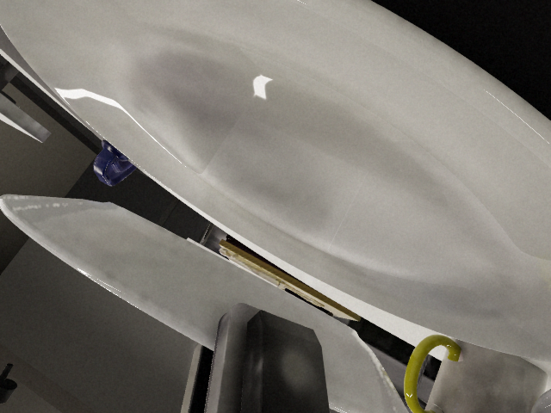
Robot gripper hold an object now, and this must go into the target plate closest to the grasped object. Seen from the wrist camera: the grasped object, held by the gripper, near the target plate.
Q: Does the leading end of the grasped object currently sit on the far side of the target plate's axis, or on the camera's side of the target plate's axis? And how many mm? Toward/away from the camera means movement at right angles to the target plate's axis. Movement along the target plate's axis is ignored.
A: far side, 17.0 mm
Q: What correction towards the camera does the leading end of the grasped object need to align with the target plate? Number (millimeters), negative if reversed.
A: 17.0
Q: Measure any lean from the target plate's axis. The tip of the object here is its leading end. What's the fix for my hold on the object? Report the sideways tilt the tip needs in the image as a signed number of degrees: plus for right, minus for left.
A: 2°
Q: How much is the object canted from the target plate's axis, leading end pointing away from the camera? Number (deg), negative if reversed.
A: -1
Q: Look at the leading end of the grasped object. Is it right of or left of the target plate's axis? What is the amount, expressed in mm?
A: left, 0.4 mm
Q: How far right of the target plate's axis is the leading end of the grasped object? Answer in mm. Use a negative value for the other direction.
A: -0.4
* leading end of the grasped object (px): (233, 268)
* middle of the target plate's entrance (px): (266, 211)
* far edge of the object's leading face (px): (233, 269)
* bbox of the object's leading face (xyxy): [106, 199, 359, 332]
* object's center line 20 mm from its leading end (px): (214, 304)
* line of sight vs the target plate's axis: 77 degrees
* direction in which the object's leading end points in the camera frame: [0.45, -0.86, 0.24]
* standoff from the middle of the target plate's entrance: 29.8 mm
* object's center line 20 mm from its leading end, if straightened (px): (213, 304)
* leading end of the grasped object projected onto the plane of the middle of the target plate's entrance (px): (262, 217)
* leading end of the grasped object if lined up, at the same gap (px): (234, 267)
